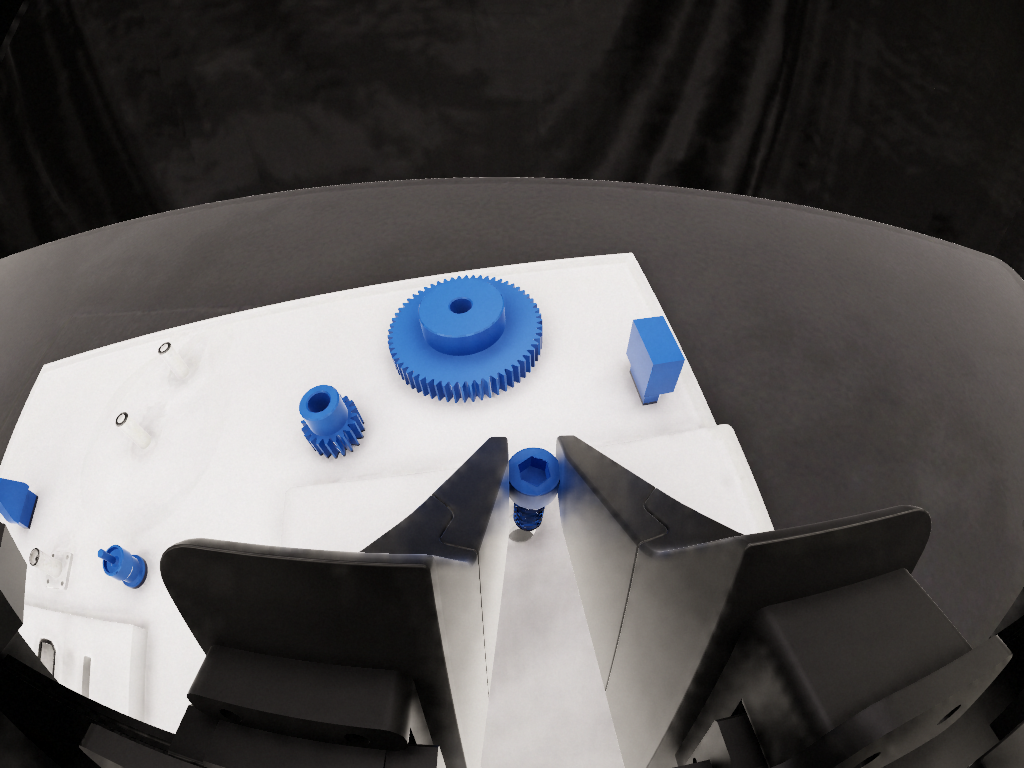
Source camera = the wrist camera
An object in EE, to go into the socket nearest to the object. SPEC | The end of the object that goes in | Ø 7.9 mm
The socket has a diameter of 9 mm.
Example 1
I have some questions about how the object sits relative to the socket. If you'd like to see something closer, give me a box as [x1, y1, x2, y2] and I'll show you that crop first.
[460, 440, 570, 550]
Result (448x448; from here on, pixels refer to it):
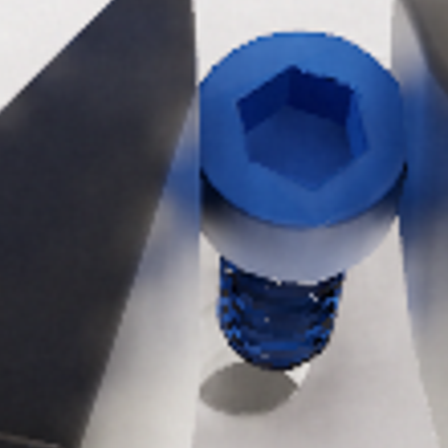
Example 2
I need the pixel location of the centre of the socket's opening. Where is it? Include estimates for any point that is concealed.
[243, 354]
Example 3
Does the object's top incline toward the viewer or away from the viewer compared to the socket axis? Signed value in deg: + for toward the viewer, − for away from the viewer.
0
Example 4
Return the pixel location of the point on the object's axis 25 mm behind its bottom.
[298, 147]
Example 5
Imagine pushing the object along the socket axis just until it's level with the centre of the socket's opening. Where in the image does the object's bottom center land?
[277, 353]
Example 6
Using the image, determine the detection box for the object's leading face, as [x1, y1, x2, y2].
[216, 262, 335, 371]
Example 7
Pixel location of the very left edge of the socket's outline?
[179, 358]
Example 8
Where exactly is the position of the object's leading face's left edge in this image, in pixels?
[216, 318]
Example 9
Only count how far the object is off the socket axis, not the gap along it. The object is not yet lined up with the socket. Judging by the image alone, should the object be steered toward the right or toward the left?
Toward the left
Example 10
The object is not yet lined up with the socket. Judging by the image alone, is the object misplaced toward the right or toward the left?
Toward the right
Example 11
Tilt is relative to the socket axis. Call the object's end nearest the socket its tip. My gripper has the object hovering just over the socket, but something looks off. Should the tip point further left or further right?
Further right.
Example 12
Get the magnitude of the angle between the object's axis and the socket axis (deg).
4°
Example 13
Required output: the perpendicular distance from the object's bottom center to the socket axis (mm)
2 mm
